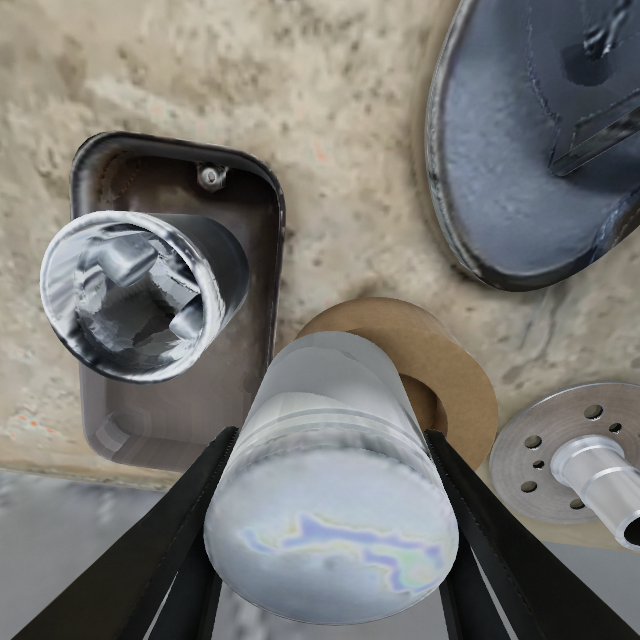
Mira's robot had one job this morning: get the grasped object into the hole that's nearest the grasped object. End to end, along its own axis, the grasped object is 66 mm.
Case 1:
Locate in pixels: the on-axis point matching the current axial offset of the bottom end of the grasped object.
(382, 437)

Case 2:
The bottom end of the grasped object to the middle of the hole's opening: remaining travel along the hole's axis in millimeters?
4.2 mm

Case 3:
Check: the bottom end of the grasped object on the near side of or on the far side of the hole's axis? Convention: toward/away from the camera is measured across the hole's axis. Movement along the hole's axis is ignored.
near side

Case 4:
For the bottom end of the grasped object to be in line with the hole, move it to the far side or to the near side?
far side

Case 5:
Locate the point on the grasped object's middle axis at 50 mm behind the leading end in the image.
(332, 506)

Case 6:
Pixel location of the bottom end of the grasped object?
(331, 396)

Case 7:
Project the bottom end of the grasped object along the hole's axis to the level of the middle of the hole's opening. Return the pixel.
(331, 390)

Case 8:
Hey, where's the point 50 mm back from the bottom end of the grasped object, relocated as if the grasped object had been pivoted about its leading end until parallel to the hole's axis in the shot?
(328, 506)

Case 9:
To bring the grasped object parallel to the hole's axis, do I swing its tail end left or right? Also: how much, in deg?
left, 1.3°

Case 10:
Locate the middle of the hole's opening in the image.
(380, 430)

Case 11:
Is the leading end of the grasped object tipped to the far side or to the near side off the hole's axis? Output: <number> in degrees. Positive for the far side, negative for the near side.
-0.3

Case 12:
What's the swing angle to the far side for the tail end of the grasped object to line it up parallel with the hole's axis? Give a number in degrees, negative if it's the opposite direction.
-0.3

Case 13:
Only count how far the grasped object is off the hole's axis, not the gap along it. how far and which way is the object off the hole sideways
19.6 mm left

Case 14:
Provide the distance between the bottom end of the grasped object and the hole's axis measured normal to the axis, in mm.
30.0 mm
